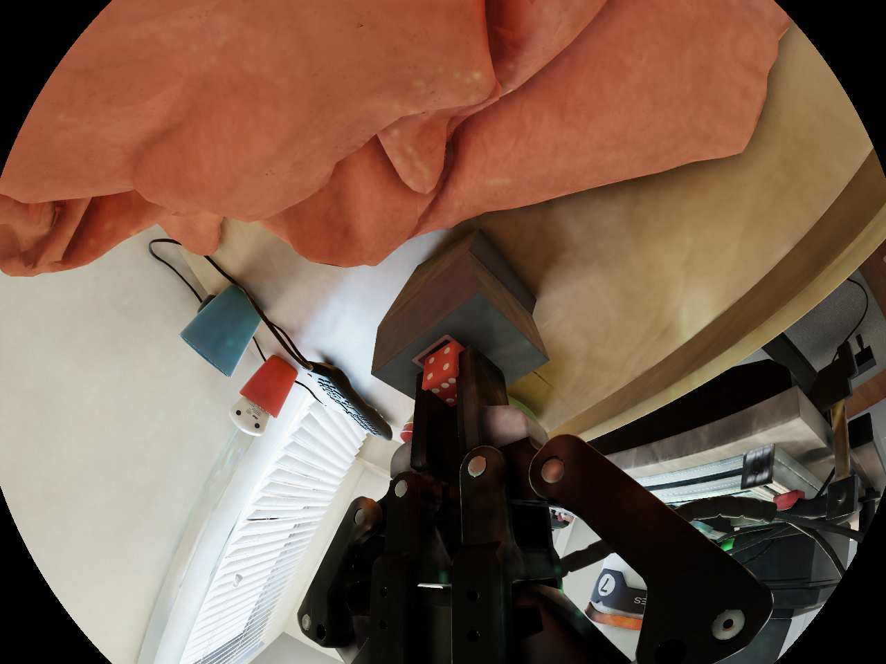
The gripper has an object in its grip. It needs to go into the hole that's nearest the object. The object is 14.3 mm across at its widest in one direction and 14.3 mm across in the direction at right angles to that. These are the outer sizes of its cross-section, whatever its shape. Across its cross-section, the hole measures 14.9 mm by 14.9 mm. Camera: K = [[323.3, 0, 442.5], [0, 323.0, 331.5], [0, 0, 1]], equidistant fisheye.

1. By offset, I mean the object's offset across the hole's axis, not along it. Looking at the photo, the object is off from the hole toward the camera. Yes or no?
Yes

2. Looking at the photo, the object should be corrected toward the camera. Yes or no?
No

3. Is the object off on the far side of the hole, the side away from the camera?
No

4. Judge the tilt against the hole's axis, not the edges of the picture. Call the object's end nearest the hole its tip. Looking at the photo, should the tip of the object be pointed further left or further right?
It should be pointed further left.

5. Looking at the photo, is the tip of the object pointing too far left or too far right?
It's pointing too far right.

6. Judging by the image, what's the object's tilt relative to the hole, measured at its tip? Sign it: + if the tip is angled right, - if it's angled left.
6°

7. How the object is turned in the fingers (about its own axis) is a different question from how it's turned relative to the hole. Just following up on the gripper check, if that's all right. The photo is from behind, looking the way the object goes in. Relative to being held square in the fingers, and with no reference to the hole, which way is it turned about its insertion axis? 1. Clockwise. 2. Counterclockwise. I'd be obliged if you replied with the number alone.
2

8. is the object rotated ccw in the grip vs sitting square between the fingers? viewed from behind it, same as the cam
yes

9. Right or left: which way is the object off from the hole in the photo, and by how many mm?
Right, 2.5 mm

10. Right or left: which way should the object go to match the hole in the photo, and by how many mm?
Left, 2.5 mm

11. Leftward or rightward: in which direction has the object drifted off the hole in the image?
Rightward
